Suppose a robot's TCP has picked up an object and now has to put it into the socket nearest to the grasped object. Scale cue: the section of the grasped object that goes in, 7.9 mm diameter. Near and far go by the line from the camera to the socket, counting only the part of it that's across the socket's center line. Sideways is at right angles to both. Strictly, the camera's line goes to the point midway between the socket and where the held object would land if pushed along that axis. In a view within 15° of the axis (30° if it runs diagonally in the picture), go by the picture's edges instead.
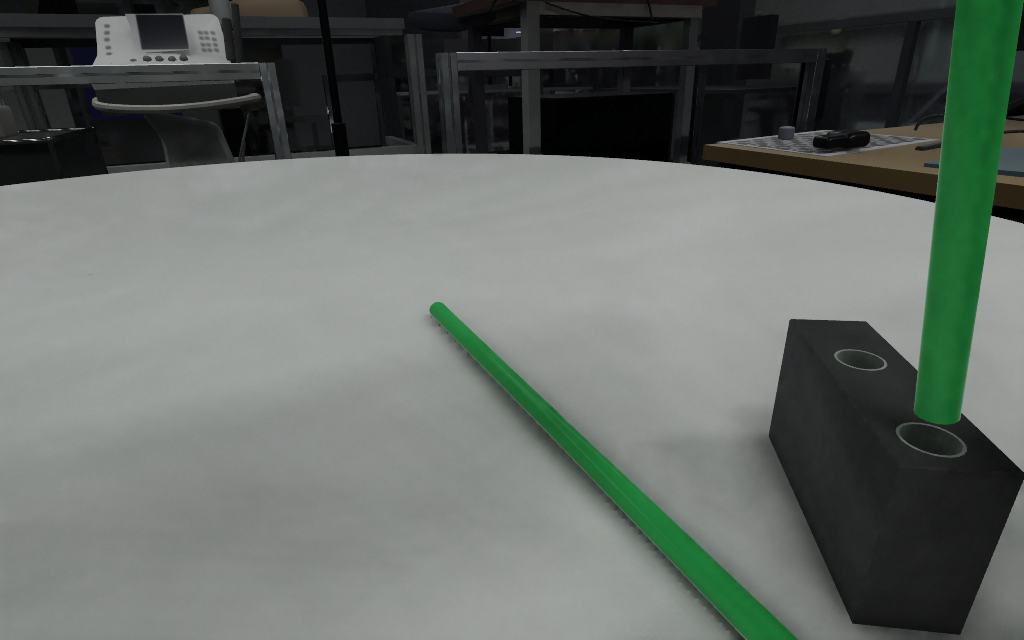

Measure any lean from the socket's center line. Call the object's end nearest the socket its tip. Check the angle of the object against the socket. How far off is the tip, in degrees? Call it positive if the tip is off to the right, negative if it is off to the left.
+7°

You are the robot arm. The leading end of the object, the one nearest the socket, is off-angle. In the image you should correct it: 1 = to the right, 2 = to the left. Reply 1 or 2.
2
